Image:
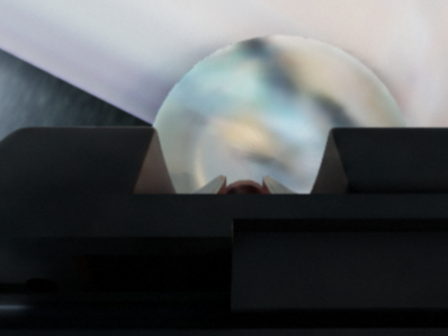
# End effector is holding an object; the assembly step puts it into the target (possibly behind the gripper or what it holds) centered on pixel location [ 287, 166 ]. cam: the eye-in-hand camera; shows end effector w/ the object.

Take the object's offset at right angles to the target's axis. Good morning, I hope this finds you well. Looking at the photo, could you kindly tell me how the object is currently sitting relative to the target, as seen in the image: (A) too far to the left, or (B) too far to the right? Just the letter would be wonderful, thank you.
A
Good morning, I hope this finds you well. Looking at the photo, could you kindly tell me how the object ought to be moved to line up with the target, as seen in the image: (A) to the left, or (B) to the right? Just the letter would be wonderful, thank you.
B
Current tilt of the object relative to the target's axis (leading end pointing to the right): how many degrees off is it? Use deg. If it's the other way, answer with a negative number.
1
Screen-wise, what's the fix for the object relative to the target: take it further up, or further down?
Take it further up on the screen.
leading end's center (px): (243, 205)
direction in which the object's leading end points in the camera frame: [-0.14, 0.09, 0.99]
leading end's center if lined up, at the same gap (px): (291, 169)
